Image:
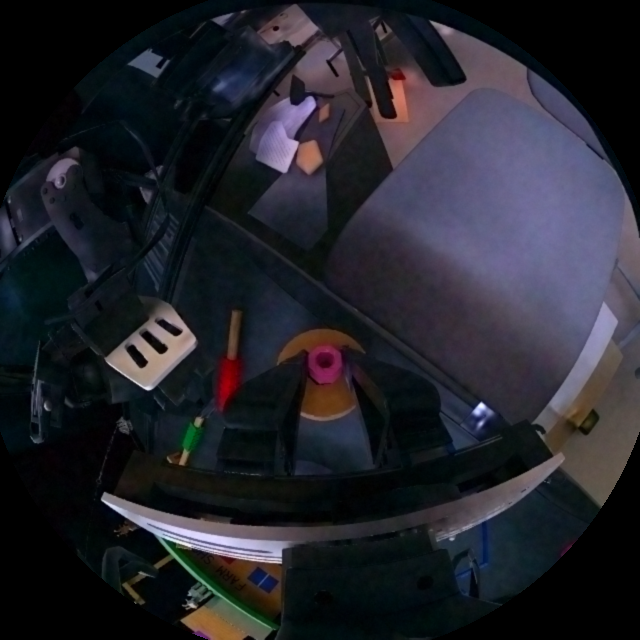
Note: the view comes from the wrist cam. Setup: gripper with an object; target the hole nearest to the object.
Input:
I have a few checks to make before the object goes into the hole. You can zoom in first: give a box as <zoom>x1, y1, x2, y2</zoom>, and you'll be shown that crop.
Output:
<zoom>280, 320, 380, 420</zoom>
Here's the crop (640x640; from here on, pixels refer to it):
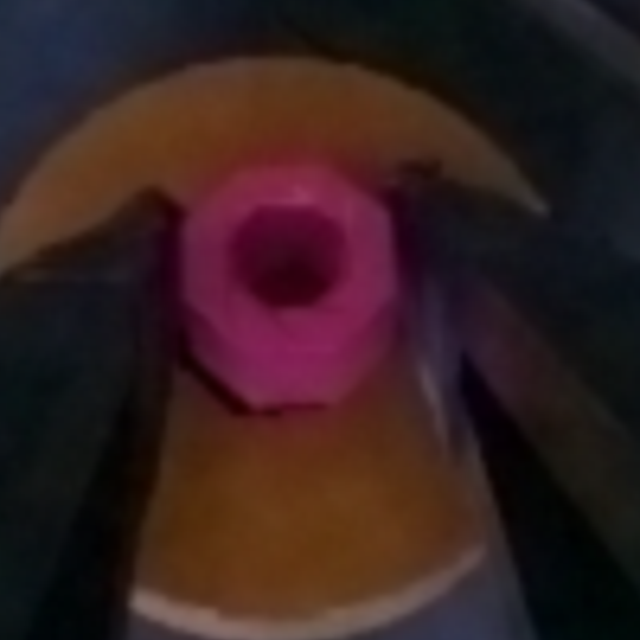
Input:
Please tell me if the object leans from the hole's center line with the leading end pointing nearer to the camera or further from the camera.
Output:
Nearer
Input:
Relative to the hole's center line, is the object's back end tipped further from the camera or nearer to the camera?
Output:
Further
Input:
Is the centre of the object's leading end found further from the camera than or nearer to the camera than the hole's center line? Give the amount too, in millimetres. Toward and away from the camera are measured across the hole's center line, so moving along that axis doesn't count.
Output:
Nearer, 1.0 mm
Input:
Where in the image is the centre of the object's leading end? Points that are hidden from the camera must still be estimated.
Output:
(290, 315)
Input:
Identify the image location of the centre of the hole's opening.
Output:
(272, 317)
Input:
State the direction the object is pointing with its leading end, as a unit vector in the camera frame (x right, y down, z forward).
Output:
[0.03, 0.62, 0.79]
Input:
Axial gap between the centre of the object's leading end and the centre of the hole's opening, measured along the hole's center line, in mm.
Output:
3.2 mm
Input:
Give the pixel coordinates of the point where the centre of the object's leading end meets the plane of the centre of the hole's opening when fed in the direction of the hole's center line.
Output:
(290, 326)
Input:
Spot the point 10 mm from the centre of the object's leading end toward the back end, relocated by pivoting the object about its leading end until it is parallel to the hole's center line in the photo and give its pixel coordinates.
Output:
(289, 278)
